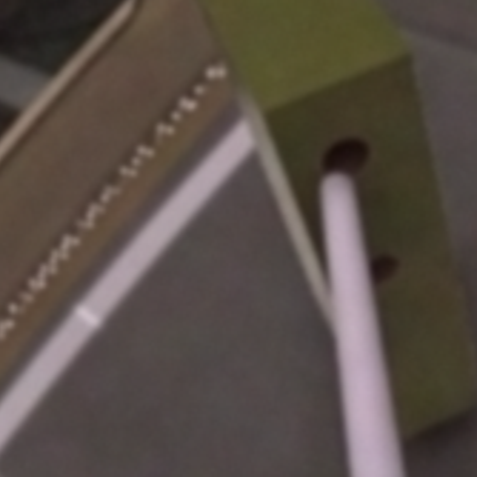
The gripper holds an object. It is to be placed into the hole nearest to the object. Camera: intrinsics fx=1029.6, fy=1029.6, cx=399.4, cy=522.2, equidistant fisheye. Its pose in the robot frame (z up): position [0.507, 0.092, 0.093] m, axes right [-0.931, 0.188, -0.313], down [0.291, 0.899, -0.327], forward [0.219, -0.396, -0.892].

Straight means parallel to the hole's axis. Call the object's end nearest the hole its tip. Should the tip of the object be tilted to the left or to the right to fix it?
The tip should be tilted to the left.
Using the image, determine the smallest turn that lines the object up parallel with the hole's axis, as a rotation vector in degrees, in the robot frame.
[-10, -2, 12]
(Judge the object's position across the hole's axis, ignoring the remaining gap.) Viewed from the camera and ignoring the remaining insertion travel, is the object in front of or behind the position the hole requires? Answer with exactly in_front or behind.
behind
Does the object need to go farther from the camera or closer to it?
Closer to the camera, by 1.6 mm.
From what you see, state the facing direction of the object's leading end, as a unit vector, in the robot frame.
[0.00, -0.98, -0.18]
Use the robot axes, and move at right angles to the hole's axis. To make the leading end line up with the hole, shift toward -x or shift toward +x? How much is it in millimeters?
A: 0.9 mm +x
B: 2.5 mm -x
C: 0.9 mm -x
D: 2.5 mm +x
B
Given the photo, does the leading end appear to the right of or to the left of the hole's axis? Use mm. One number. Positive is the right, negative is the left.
-2.6
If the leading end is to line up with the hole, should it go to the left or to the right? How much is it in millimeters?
right, 2.6 mm
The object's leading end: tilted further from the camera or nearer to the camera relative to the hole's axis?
further
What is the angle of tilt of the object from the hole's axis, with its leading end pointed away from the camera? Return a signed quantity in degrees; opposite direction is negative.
10.2
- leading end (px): (336, 182)
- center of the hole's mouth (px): (345, 158)
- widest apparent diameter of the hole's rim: 52 px
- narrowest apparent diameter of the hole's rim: 36 px
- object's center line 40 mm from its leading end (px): (370, 423)
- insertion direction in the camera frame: [-0.38, -0.82, 0.43]
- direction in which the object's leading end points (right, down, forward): [-0.13, -0.83, 0.55]
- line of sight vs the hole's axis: 44.9 degrees
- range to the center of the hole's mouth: 13.3 cm
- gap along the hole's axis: 1.5 mm
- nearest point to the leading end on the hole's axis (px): (349, 165)
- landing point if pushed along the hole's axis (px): (332, 175)
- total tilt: 16.0 degrees
